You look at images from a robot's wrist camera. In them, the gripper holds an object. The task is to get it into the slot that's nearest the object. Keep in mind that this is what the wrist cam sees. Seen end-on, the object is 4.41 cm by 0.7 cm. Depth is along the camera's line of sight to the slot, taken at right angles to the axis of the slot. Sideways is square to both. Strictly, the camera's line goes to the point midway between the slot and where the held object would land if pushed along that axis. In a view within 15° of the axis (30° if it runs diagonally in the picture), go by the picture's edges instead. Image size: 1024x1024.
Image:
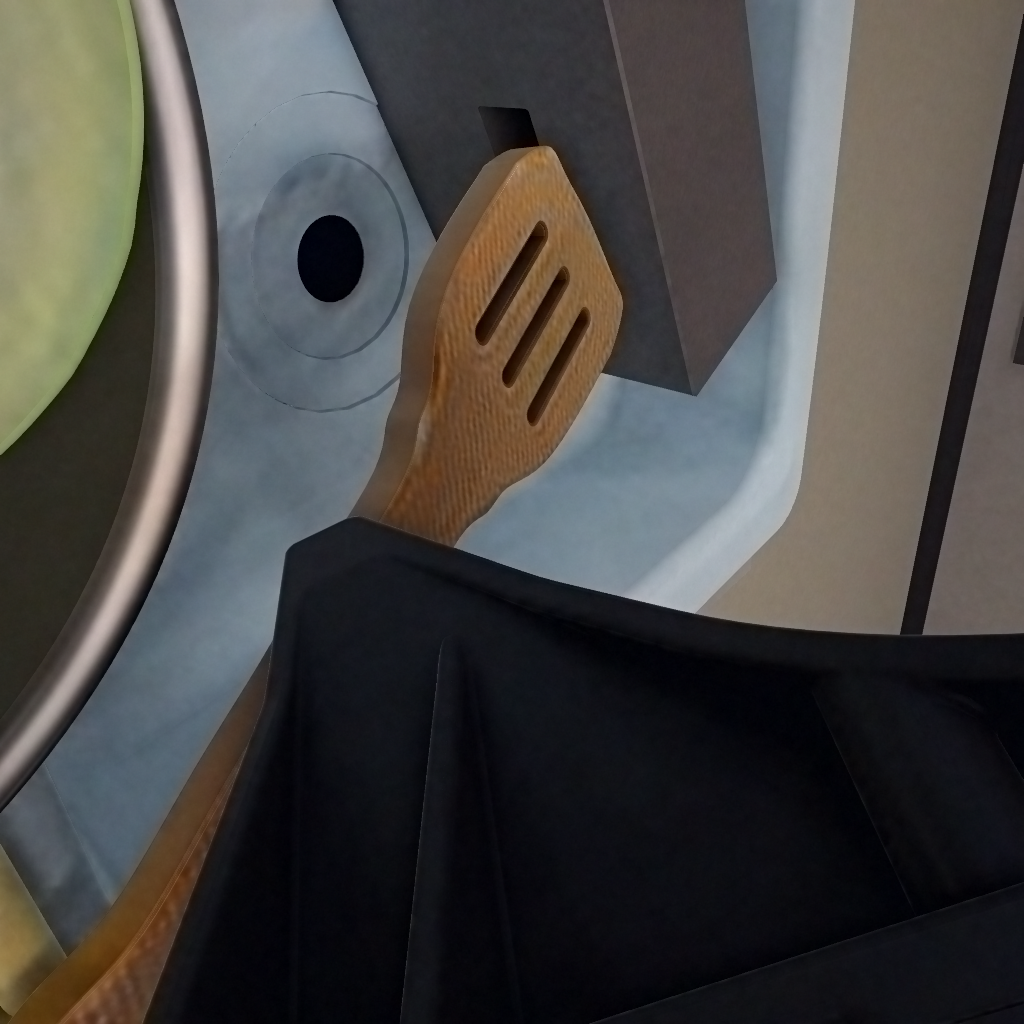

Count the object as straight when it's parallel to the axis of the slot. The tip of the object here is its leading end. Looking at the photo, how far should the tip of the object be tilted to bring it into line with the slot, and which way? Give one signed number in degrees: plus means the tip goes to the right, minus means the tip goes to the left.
9°

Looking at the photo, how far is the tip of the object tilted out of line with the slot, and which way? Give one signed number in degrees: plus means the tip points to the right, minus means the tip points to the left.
-9°

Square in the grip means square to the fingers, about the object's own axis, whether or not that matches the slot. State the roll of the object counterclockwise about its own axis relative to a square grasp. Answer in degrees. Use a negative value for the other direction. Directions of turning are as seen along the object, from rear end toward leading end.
-1

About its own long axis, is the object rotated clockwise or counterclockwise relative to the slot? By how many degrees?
Counterclockwise, 5°

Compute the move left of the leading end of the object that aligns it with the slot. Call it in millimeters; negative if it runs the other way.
6.6

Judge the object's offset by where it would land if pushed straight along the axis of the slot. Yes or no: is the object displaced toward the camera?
Yes

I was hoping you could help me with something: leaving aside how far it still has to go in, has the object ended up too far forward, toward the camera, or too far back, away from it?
forward

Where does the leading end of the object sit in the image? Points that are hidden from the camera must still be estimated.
[577, 227]

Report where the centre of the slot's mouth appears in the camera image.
[538, 218]

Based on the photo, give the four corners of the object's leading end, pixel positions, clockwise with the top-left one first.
[520, 144], [555, 140], [626, 300], [595, 300]

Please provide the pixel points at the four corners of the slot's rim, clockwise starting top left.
[477, 105], [527, 108], [592, 315], [547, 305]

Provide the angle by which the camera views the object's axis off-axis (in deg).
50°

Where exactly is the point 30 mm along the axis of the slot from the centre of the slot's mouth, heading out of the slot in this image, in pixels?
[454, 313]

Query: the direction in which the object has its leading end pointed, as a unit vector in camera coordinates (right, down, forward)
[0.42, -0.82, 0.39]

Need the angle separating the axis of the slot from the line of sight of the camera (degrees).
53°

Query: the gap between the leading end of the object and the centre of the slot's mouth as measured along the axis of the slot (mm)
13.0 mm

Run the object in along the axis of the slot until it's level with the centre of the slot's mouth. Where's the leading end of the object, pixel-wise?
[614, 184]

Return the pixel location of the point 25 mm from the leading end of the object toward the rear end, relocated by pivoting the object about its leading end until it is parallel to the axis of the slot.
[499, 318]
